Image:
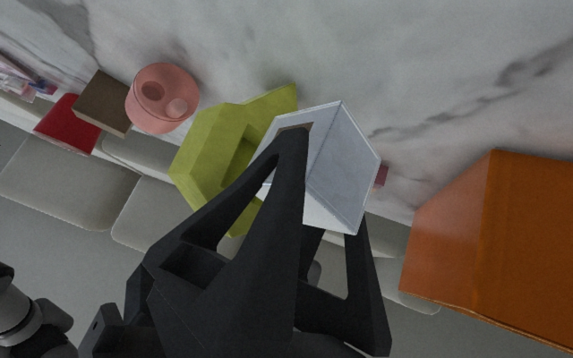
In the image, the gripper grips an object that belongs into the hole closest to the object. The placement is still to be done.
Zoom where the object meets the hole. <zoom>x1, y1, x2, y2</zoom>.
<zoom>110, 50, 370, 310</zoom>
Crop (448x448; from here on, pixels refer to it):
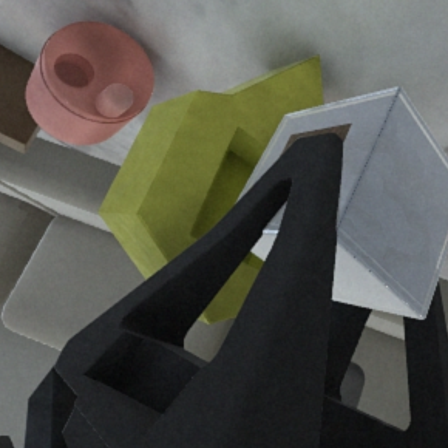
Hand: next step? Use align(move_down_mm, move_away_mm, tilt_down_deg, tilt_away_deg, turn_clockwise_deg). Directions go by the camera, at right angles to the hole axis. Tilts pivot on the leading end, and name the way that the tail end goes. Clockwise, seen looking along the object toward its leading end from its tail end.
align(-0.4, 7.2, 1, 1, -7)
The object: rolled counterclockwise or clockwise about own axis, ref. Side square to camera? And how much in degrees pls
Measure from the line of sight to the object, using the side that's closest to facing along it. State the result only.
Clockwise, 33°
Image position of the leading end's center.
[298, 208]
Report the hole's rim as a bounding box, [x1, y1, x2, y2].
[188, 125, 313, 279]
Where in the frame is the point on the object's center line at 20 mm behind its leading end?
[344, 208]
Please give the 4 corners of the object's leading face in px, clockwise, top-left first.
[284, 113], [357, 192], [311, 296], [219, 229]
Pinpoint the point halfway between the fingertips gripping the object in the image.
[369, 183]
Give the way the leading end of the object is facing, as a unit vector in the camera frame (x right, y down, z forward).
[-0.68, -0.03, 0.73]
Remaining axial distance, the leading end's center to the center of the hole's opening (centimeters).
3.05 cm
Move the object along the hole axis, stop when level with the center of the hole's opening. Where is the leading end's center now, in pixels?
[243, 206]
